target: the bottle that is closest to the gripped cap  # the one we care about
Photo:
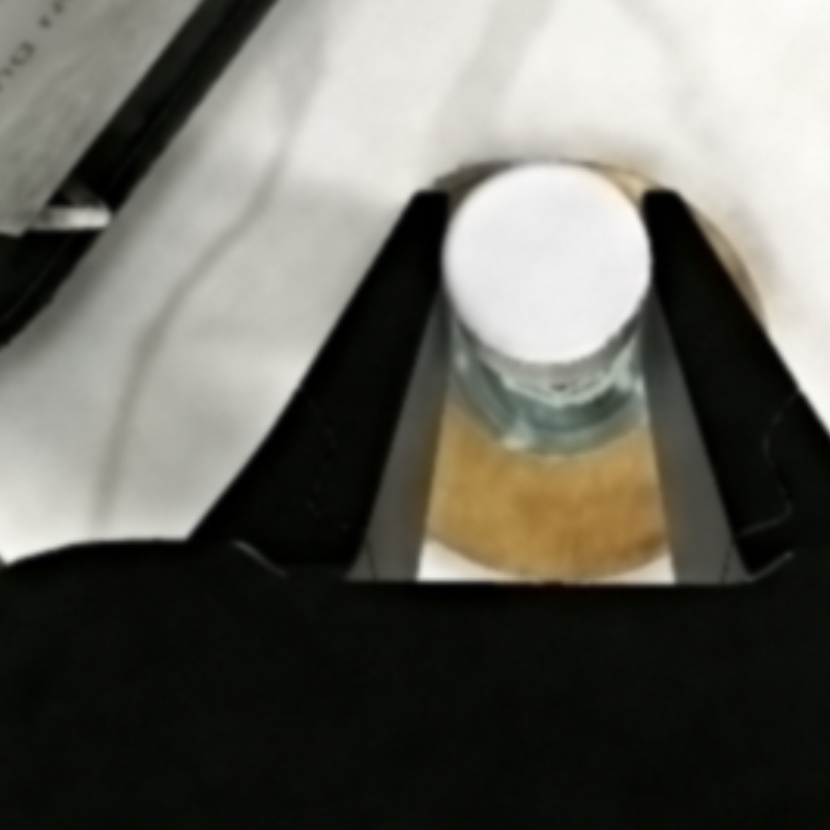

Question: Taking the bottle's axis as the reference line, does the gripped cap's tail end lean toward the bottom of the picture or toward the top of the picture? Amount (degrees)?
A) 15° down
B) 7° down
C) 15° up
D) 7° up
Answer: D
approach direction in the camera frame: [0.07, 0.04, 1.00]
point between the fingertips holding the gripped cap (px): (530, 219)
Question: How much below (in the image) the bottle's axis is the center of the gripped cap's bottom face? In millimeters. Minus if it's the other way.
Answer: -4.9
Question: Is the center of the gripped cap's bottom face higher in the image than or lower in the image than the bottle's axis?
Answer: higher
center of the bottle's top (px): (556, 333)
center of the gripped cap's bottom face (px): (547, 293)
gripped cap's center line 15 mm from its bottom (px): (546, 270)
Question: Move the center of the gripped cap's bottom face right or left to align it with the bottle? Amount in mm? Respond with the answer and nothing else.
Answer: right, 1.1 mm
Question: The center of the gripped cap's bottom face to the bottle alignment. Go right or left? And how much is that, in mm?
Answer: right, 1.1 mm
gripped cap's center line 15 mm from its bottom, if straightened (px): (545, 287)
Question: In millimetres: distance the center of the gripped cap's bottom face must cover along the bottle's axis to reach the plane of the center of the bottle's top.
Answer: Unclear from nearly end-on: probably 0 to 14 mm. A look from the side would settle it.
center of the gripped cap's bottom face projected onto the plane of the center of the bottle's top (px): (547, 294)
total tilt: 7°
